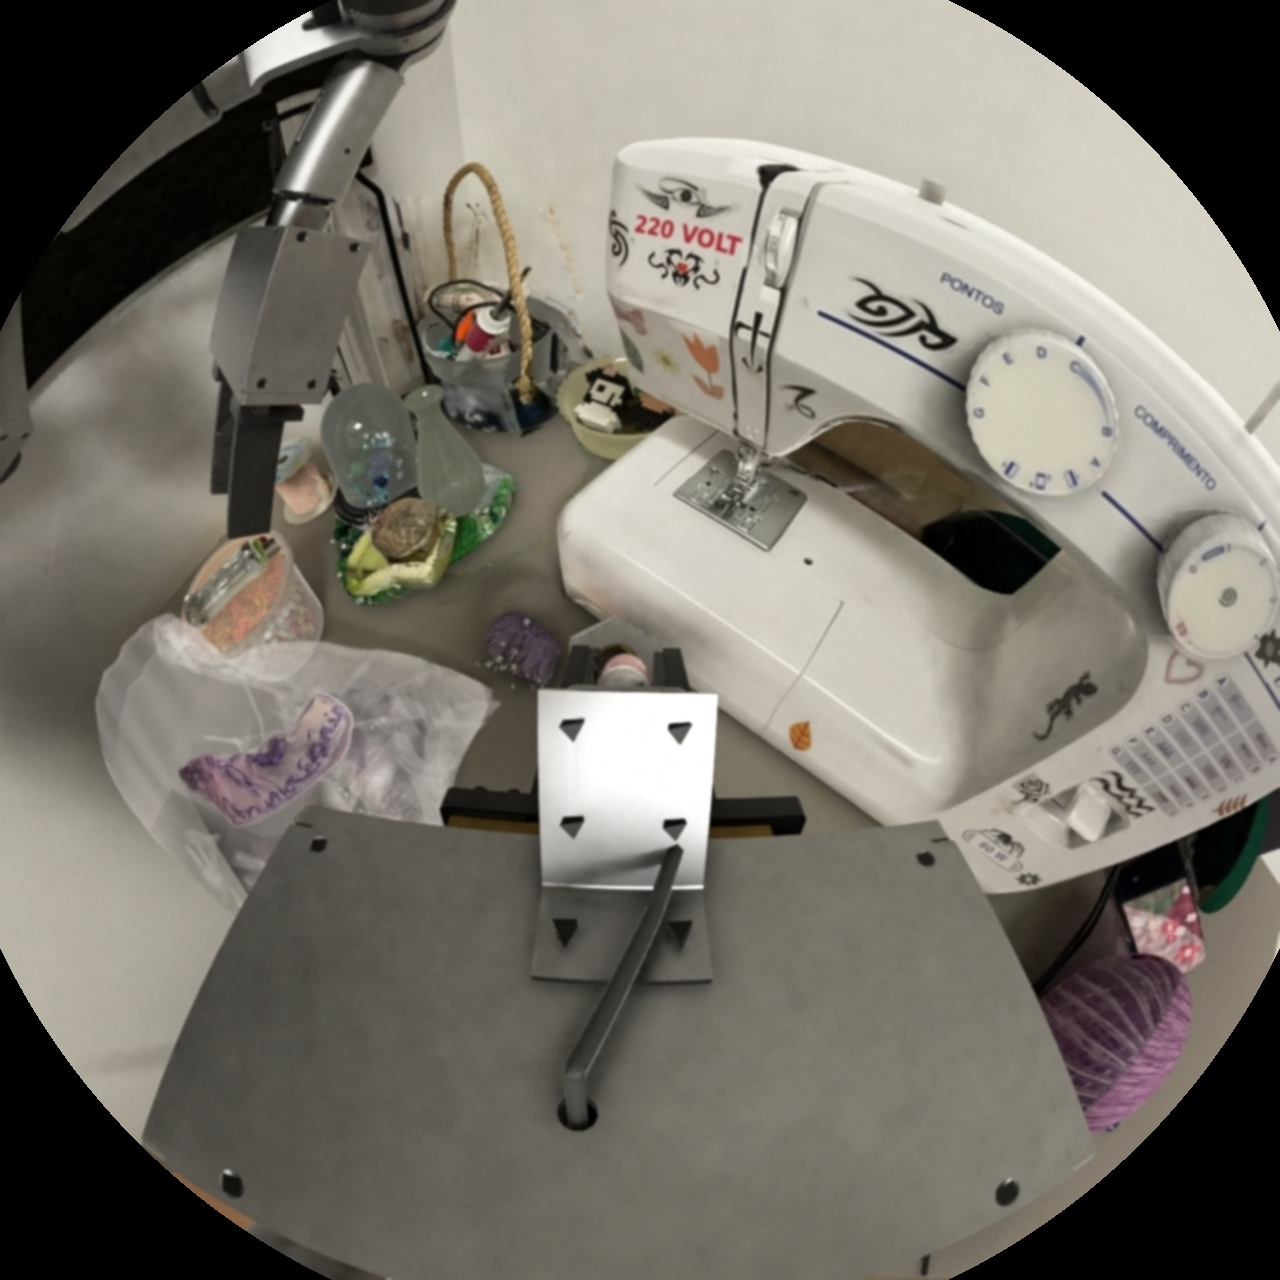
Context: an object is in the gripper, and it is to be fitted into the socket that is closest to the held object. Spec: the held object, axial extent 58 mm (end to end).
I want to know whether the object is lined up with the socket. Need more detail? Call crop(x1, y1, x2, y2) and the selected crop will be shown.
crop(580, 630, 680, 730)
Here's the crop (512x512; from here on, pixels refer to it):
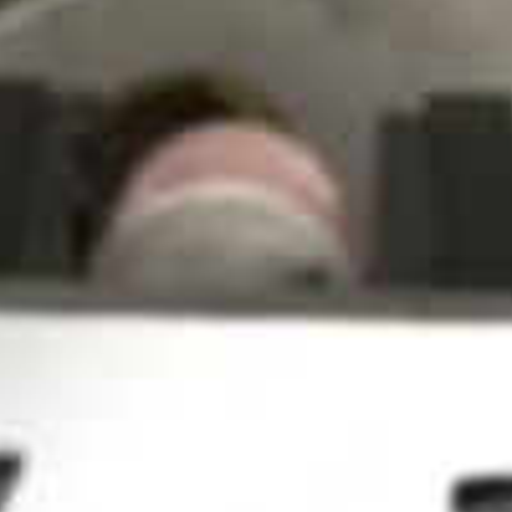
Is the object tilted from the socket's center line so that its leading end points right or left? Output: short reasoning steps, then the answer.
Leading end at (227, 242)
20 mm back along its center line: (227, 269)
If it were straight, that would be at (262, 267)
The difference has a component of 35.2 px left
At about 12.19 px/mm, that's 35.2 / 12.19 = 2.9 mm
Its tail end leans asin(2.9 / 20) = 8° that way, so its leading end points right
So: right
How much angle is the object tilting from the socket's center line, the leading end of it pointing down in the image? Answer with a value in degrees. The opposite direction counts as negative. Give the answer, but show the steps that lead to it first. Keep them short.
Leading end at (227, 242)
20 mm back along its center line: (227, 269)
If it were straight, that would be at (262, 267)
The difference has a component of 1.5 px down in the image
At about 12.23 px/mm, that's 1.5 / 12.23 = 0.1 mm
Its tail end leans asin(0.1 / 20) = 0° that way
So: 0
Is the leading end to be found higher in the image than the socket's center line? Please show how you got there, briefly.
Leading end at (227, 242), socket at (184, 196)
Gap along the axis ≈ 28.7 mm
Pushed straight in, it lands at (185, 212)
Its miss has a component of 15.2 px down in the image
Scale that way ≈ 9.93 px/mm
Offset = 15.2 / 9.93 = 1.5 mm
So: no
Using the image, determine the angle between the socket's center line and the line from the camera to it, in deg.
9°
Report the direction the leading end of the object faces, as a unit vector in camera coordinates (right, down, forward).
[-0.03, -0.04, 1.00]
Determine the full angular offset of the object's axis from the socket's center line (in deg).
8°
